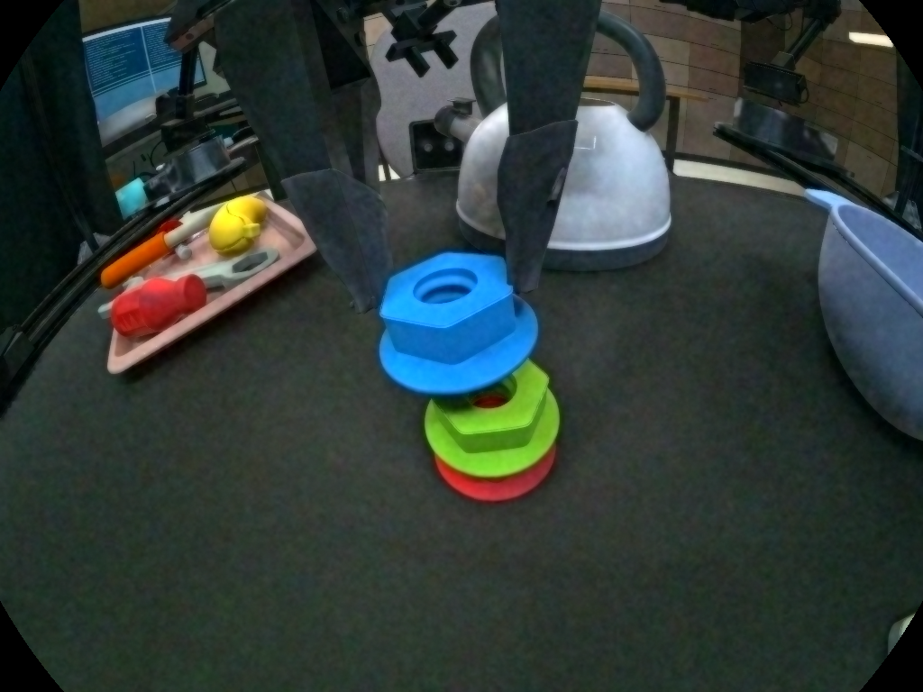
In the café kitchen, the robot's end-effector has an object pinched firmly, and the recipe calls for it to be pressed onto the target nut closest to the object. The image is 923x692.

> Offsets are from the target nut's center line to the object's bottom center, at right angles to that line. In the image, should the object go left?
No
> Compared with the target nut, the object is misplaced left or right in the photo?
Left
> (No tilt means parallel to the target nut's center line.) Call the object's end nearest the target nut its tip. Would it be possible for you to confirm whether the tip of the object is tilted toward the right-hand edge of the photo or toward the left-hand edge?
It is tilted toward the right-hand edge.
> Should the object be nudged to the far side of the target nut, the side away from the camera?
No
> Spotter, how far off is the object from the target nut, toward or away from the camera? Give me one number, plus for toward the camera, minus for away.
-4.9 mm
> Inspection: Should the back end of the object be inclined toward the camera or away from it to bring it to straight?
The back end should be inclined 3° toward the camera.
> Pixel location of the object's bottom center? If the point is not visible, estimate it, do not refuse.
(457, 335)
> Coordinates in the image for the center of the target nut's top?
(488, 384)
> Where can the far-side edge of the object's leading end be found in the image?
(454, 293)
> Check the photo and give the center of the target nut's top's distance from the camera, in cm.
8.3 cm
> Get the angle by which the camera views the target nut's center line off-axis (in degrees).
40°
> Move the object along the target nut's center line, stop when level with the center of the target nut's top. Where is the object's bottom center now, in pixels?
(463, 372)
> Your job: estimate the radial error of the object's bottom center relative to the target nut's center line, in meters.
0.0073 m
